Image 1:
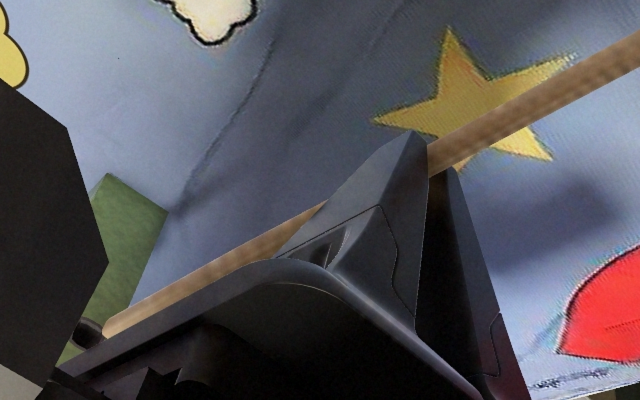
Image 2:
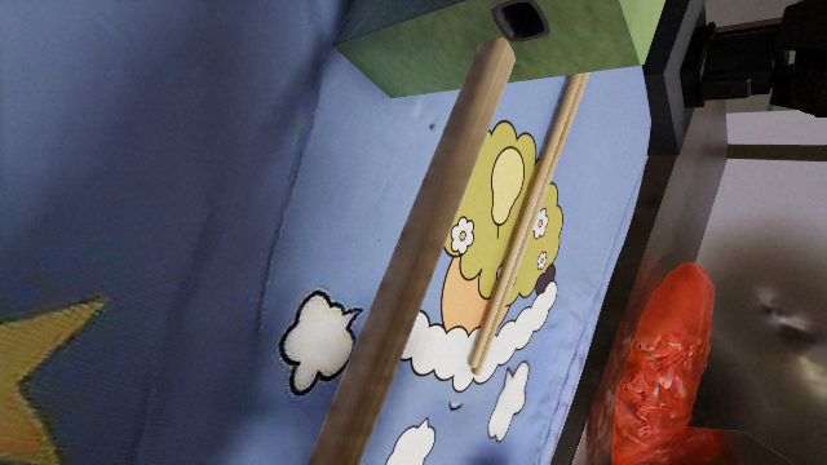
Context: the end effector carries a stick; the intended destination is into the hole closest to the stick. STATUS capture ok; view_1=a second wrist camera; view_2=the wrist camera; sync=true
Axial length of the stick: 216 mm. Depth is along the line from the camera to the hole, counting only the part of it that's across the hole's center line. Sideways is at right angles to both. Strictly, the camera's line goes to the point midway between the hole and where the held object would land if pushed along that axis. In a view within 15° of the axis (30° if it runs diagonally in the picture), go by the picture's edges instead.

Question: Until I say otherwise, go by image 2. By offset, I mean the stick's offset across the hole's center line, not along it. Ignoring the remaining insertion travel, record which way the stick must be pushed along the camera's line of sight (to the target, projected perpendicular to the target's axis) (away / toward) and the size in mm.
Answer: Away, 3.2 mm

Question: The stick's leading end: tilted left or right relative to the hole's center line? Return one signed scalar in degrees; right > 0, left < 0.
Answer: 0

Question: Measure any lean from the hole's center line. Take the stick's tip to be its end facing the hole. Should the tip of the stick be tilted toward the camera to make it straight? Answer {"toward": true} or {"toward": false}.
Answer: {"toward": true}

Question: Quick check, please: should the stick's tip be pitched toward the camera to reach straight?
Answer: Yes
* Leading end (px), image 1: (111, 331)
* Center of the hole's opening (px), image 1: (87, 335)
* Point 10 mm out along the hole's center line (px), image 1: (102, 323)
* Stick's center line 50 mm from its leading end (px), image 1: (205, 280)
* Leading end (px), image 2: (498, 48)
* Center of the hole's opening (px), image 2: (520, 21)
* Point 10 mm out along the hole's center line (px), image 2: (503, 62)
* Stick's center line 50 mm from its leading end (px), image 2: (404, 286)
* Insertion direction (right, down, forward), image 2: [0.37, -0.92, 0.15]
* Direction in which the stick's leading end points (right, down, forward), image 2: [0.36, -0.90, 0.25]
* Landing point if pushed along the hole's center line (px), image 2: (515, 7)
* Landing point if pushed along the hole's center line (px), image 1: (96, 342)
